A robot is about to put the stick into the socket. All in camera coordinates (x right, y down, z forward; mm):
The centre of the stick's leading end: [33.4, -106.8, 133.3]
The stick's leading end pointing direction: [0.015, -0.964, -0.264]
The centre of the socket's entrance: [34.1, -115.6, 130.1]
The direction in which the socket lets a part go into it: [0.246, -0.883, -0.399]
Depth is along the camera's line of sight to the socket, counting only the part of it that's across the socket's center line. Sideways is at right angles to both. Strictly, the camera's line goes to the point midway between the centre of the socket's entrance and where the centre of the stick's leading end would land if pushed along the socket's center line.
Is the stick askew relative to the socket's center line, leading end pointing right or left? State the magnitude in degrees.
left, 14.2°
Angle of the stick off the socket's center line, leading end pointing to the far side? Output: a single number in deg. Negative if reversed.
7.5
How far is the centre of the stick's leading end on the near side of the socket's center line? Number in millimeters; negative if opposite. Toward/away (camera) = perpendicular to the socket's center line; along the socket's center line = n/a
1
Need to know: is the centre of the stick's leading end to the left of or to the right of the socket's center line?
right
